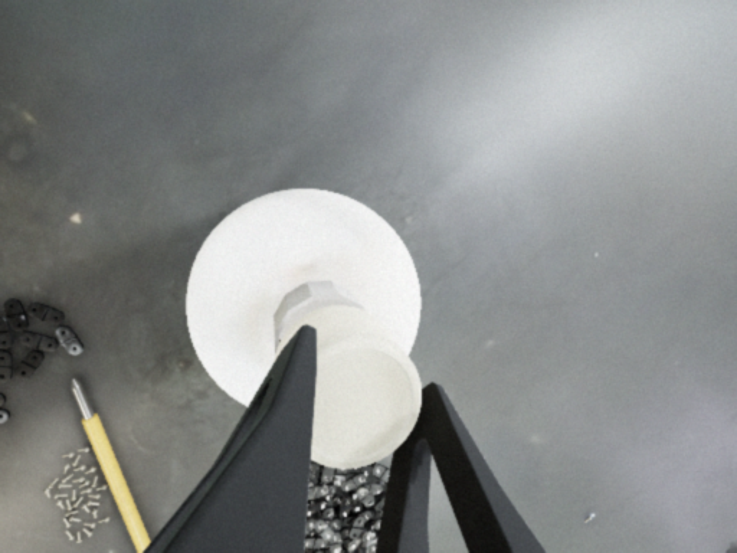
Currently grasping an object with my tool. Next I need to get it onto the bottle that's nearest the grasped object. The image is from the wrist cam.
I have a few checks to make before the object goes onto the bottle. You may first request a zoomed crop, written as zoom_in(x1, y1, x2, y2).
zoom_in(220, 210, 480, 470)
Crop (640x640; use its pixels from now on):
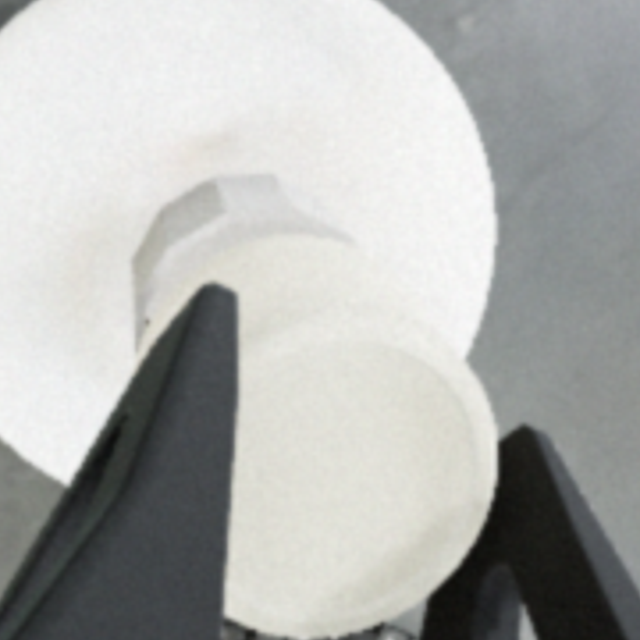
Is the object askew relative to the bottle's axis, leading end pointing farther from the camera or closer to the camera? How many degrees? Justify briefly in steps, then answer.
If it were straight, the object would be seen about 25° from end-on
It's seen about 25° from end-on
Its rear end leans 25 - 25 = 0°
So: 0 deg
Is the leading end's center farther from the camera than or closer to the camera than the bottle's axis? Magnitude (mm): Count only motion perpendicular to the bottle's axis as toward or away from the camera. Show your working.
Leading end at (290, 387), bottle at (262, 331)
Gap along the axis ≈ 2.2 mm
Pushed straight on, it lands at (288, 380)
Its miss has a component of 55.5 px farther from the camera
Scale that way ≈ 7.28 px/mm
Offset = 55.5 / 7.28 = 7.6 mm
So: 7.6 mm farther
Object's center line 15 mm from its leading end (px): (315, 440)
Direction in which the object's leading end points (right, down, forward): [-0.25, -0.18, 0.95]
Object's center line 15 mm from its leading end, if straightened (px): (312, 442)
